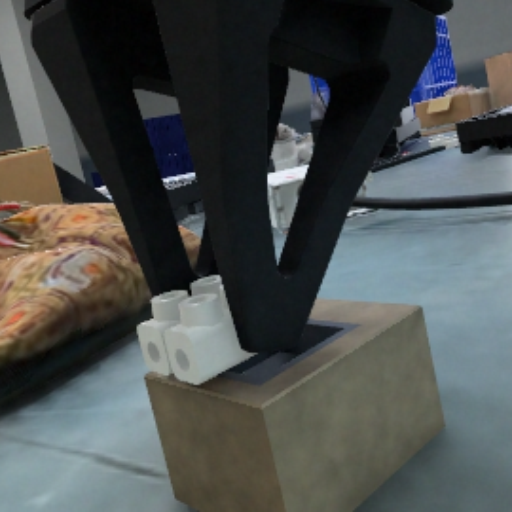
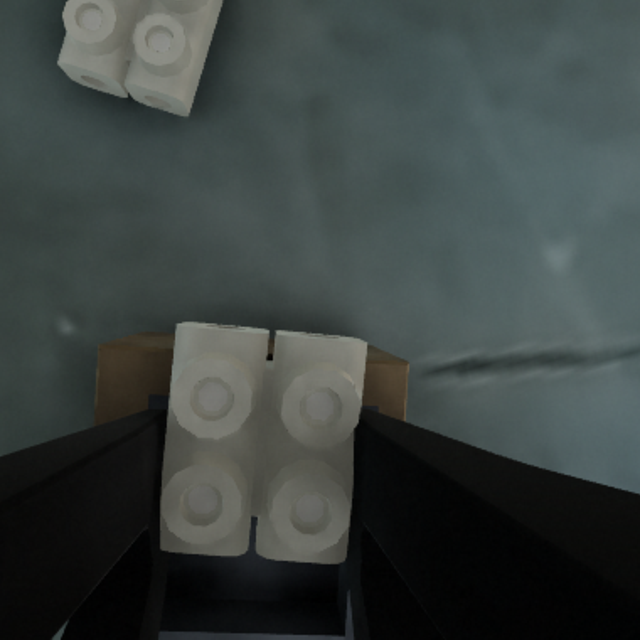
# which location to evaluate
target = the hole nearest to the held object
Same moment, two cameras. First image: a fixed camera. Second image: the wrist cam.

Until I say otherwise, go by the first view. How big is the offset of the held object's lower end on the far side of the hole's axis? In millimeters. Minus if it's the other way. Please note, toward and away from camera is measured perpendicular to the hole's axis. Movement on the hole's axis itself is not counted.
-8.5

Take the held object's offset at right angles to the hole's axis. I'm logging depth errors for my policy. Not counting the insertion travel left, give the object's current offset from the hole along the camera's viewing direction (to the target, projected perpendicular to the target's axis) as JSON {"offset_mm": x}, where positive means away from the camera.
{"offset_mm": -8.5}

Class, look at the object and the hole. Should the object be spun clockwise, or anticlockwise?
anticlockwise

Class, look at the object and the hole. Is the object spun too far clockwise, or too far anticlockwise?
clockwise

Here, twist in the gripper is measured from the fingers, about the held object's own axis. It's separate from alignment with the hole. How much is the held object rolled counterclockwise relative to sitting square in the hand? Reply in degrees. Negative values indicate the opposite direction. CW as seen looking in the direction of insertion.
-5
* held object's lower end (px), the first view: (218, 354)
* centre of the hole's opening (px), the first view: (267, 345)
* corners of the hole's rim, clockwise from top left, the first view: (189, 362), (272, 319), (345, 328), (261, 378)
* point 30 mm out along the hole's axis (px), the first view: (238, 218)
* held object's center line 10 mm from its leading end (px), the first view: (208, 310)
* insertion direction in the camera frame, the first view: [0.22, 0.97, 0.12]
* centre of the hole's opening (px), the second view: (257, 527)
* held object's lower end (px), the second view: (263, 425)
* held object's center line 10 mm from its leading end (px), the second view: (262, 445)
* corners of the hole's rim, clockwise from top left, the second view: (167, 417), (358, 426), (345, 636), (154, 630)
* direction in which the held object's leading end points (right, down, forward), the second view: [-0.05, -0.01, 1.00]
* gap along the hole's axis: 3.6 mm
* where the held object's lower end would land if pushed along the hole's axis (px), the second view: (263, 419)
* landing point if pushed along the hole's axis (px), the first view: (222, 370)

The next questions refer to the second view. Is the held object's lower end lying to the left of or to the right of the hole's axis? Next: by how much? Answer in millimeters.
right, 0.4 mm

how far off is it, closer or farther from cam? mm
closer, 13.9 mm

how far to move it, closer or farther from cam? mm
farther, 13.9 mm
